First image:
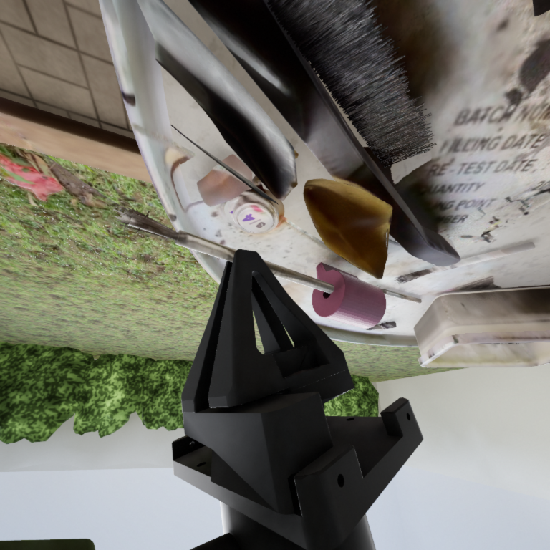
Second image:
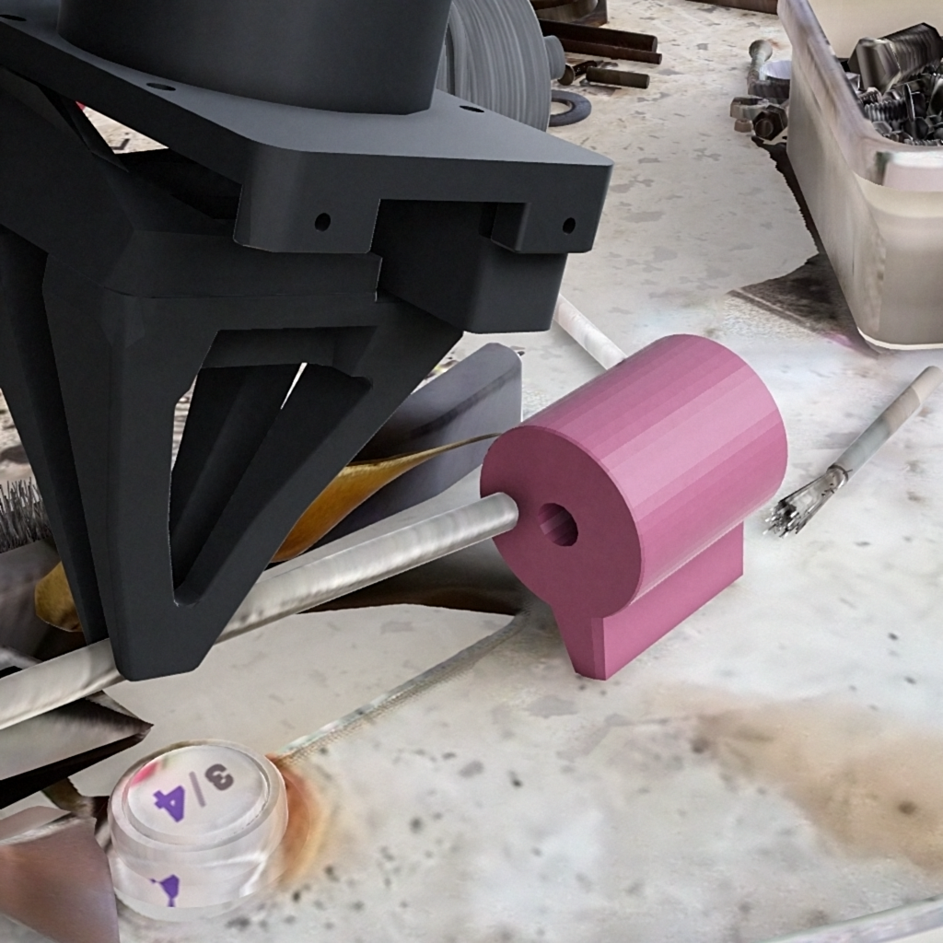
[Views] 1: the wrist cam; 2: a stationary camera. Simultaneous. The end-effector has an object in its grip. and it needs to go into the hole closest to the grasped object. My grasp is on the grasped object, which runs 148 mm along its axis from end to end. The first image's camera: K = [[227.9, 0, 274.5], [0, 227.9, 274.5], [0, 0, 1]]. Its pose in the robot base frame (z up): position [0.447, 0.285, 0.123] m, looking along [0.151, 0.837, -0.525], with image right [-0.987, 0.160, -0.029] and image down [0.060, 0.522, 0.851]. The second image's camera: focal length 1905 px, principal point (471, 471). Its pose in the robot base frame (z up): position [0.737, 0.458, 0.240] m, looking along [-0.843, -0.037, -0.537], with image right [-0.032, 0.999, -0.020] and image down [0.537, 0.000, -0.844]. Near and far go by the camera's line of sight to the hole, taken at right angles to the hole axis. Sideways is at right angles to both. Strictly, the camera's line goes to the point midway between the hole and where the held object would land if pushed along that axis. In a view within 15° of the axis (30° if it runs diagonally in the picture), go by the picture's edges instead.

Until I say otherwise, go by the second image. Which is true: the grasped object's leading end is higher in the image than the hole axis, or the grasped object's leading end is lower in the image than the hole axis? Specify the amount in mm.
higher, 7.7 mm
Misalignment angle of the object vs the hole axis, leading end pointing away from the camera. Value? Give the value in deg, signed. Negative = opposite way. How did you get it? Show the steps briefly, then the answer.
If it were straight, the object would be seen about 51° from end-on
It's seen about 54° from end-on
Its back end leans 54 - 51 = 3° away from the camera, so its leading end points towards the camera
=> -3
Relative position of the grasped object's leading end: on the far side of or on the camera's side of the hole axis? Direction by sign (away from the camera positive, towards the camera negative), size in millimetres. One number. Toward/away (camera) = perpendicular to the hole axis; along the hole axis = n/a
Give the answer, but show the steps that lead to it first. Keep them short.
The second image: leading end at (509, 508), hole at (557, 524)
The first image: leading end at (331, 289), hole at (327, 292)
Let g be the gap along the axis, d the offset away from the second image's camera, and s the offset downward in the second image
s ≈ -7.7 mm
In the second image it looks 6.0 mm out along the axis: 0.77 g + 0.64 d + 0.01 s = 6.0
In the first image it looks -4.1 mm across the axis (down is positive): -0.99 d - 0.15 s = -4.1
Solving: g = 3.5 mm, d = 5.3 mm
=> +5.3
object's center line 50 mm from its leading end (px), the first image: (285, 271)
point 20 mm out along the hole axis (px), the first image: (307, 286)
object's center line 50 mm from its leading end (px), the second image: (295, 587)
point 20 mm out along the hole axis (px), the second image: (489, 571)
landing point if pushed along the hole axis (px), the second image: (521, 501)
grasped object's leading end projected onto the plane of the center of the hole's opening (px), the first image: (334, 290)
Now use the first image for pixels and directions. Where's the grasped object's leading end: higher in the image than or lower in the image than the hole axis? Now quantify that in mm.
higher, 4.2 mm
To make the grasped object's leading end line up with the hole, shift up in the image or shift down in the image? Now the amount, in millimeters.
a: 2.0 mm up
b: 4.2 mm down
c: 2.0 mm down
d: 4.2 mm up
b
